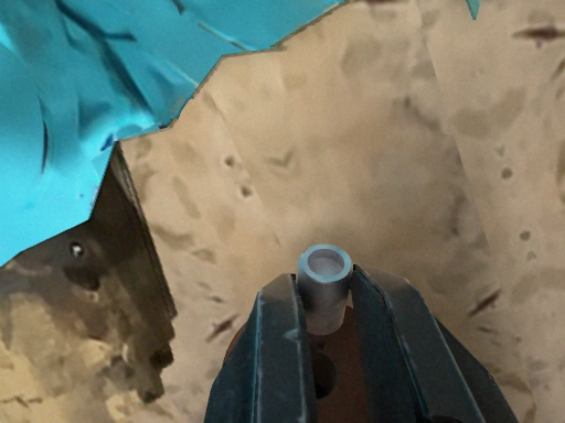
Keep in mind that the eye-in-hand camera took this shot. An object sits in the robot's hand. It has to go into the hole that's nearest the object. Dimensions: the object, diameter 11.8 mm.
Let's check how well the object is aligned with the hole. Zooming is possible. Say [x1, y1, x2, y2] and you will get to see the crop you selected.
[210, 183, 450, 423]
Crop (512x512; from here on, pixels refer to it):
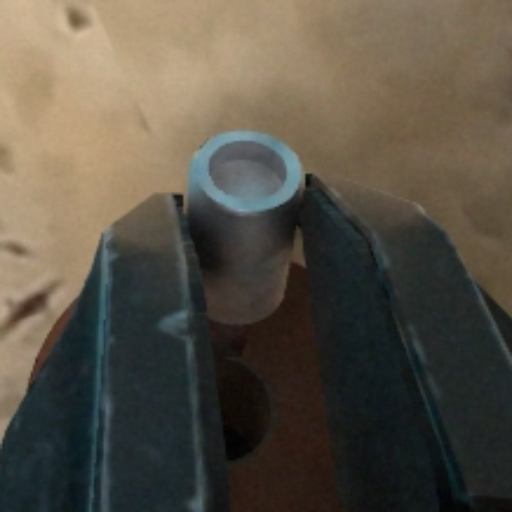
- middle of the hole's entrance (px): x=217, y=407
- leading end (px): x=224, y=354
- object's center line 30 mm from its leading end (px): x=243, y=201
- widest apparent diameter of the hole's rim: 108 px
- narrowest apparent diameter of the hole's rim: 102 px
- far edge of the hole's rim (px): x=222, y=357
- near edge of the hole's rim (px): x=211, y=461
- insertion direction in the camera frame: [0.00, 0.69, 0.72]
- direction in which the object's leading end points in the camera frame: [-0.02, 0.74, 0.67]
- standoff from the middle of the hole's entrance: 6.3 mm
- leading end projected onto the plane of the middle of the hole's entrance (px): x=221, y=377

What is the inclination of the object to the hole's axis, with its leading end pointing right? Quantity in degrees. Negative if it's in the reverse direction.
-1

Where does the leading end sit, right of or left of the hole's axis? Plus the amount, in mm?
right, 0.2 mm

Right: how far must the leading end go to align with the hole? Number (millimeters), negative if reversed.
-0.2

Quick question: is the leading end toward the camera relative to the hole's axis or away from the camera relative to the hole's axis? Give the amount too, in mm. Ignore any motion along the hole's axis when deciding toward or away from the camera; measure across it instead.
away, 4.1 mm

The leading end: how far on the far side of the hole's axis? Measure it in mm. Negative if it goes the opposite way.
4.1

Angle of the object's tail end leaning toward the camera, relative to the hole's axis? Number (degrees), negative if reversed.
-5
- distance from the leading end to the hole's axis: 4.1 mm
